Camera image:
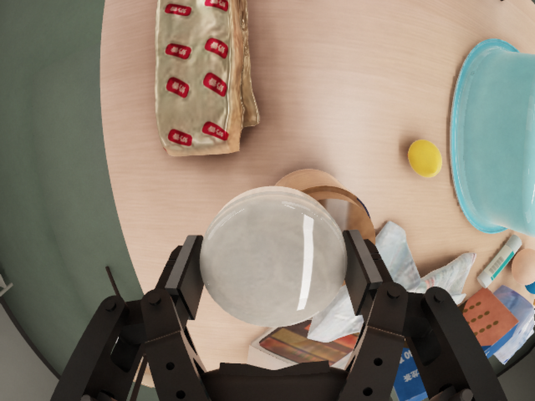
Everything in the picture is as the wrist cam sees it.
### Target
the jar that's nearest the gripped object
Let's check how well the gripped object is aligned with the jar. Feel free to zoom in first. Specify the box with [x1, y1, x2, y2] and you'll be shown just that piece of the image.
[90, 81, 410, 401]
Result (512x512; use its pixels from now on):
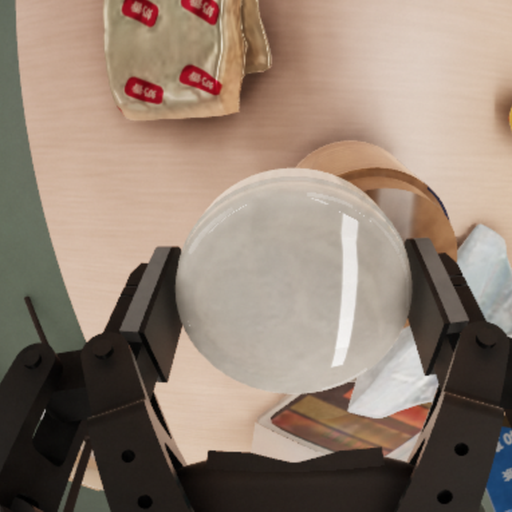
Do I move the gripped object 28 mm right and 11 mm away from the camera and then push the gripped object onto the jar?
No. Swing the gripped object's back end 6.0 deg away from the camera, pivoting on its leading end. Then make that move, and push it straight on.
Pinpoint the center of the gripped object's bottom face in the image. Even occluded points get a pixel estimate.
(293, 273)
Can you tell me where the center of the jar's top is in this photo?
(377, 271)
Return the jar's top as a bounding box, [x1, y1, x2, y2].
[288, 187, 457, 338]
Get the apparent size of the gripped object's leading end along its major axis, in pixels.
209 px
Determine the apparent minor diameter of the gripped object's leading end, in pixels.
188 px
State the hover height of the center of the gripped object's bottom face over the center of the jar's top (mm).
5 mm
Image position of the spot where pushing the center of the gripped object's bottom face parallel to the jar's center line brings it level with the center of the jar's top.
(293, 265)
